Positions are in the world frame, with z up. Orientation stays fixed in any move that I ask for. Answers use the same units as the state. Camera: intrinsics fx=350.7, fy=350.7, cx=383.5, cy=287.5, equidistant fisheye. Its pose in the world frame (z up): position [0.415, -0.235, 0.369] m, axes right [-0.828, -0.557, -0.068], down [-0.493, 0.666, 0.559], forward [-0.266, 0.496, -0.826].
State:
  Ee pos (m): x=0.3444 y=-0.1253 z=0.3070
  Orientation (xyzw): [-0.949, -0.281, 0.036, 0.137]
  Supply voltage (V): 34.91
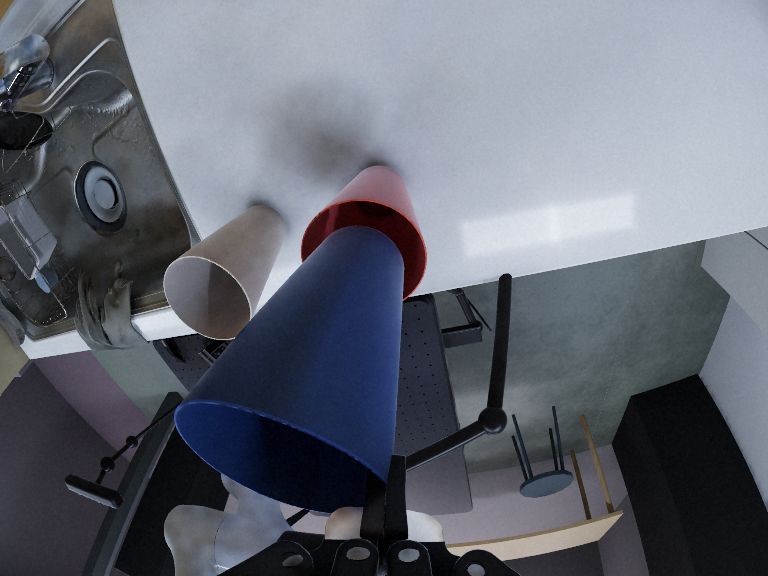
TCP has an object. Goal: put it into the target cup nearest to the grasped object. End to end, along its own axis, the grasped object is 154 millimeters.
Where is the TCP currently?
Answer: x=0.3444 y=-0.1253 z=0.3070

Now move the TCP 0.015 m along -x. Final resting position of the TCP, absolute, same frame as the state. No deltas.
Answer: x=0.3294 y=-0.1253 z=0.3070

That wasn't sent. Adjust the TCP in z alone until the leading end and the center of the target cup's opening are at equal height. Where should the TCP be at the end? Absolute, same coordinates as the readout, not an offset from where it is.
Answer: x=0.3444 y=-0.1253 z=0.3012
